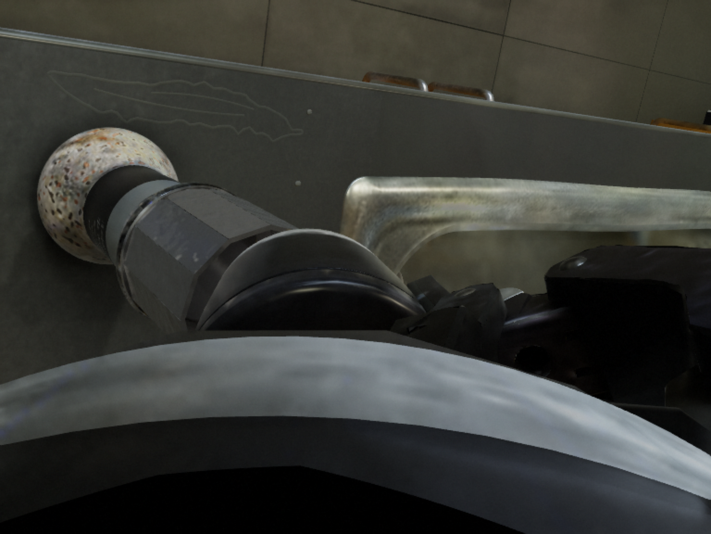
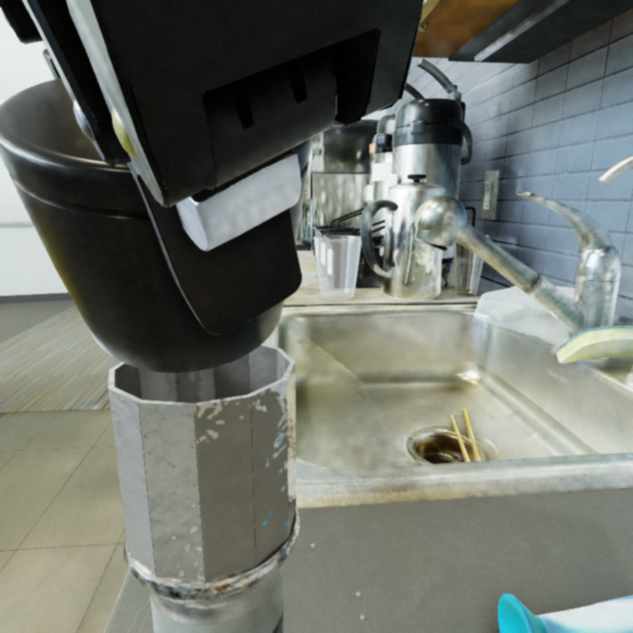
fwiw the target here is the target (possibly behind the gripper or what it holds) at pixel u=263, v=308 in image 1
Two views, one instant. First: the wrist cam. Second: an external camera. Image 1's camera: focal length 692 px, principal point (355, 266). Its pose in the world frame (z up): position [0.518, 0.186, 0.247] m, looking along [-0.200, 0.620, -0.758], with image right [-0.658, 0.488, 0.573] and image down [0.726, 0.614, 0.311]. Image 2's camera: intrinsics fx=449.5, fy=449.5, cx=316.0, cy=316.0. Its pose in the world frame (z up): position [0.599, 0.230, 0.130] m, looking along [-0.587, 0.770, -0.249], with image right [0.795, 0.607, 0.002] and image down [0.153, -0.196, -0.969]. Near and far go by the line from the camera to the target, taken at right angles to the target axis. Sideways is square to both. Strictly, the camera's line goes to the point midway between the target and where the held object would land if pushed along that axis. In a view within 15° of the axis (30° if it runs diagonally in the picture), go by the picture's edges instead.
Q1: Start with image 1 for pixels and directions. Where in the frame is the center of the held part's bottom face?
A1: (306, 317)
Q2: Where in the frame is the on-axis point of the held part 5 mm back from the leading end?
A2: (307, 325)
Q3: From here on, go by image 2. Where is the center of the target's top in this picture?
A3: (204, 365)
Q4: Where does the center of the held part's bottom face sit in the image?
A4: (190, 305)
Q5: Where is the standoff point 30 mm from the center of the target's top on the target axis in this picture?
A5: (197, 255)
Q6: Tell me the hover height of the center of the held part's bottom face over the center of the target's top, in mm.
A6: 16 mm
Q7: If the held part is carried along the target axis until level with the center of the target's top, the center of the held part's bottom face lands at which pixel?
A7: (194, 361)
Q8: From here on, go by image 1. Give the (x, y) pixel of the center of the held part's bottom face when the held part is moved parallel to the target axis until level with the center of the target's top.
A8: (277, 296)
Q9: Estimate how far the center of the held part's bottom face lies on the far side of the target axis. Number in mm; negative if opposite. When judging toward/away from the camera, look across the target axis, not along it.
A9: +1
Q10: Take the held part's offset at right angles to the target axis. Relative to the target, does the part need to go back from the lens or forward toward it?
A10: Forward toward the lens, 1 mm.
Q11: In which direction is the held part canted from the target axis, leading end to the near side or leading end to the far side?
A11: far side
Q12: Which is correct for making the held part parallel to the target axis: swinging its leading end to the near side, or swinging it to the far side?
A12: near side
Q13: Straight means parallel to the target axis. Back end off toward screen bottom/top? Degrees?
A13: Toward screen bottom, 18°
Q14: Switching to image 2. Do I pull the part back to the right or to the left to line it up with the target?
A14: right
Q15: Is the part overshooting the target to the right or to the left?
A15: left
